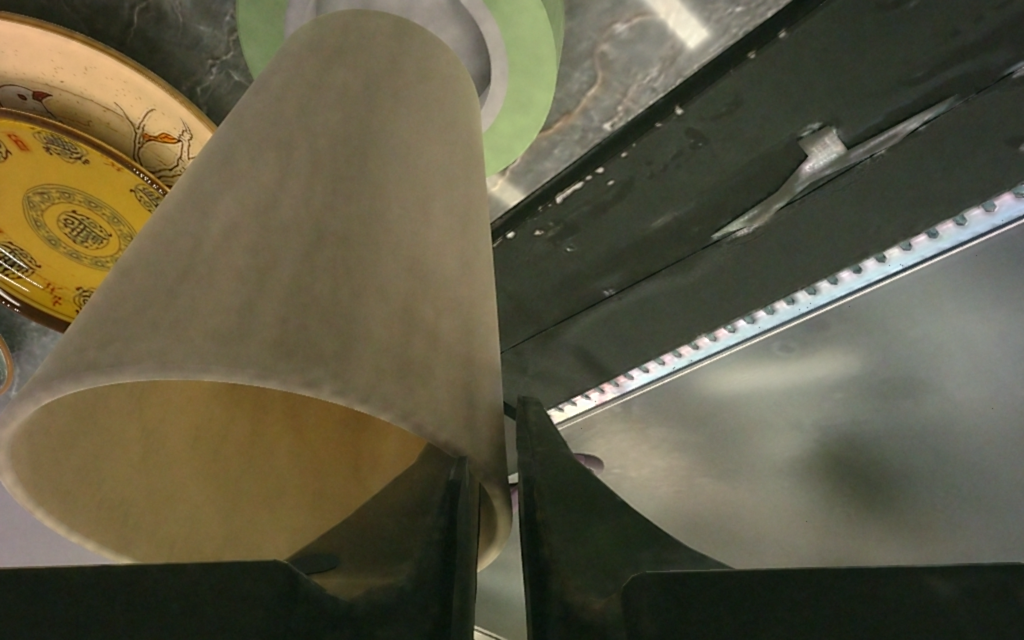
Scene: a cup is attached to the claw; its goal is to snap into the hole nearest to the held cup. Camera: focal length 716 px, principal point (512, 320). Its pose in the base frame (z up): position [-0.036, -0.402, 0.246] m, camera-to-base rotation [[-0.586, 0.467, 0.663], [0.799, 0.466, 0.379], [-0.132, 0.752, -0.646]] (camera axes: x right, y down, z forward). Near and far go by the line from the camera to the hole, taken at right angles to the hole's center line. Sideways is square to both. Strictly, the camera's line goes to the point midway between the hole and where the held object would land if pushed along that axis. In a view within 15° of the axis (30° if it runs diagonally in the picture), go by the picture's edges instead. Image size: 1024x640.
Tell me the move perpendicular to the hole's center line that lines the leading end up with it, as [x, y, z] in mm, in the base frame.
[8.4, 1.0, 0.0]

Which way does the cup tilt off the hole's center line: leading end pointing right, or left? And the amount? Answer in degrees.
5° left

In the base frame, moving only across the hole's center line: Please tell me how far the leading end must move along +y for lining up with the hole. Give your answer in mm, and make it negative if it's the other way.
1.0

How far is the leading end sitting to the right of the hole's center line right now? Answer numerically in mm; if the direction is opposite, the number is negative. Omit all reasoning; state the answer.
0.2

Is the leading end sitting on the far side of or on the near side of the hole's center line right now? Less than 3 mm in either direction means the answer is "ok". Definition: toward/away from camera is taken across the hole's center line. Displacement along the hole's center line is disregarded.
near side

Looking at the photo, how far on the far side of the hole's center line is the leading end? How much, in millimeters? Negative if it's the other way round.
-8.4

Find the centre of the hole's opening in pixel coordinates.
(396, 63)

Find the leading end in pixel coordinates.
(378, 105)

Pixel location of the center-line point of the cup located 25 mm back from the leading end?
(363, 157)

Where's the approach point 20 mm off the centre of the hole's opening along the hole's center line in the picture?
(381, 96)

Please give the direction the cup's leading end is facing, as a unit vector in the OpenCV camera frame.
[0.03, -0.76, 0.65]

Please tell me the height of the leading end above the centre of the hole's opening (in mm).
35.9

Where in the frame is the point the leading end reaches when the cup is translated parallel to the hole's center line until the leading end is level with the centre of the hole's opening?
(405, 44)

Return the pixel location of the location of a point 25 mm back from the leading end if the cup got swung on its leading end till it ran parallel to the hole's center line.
(354, 156)
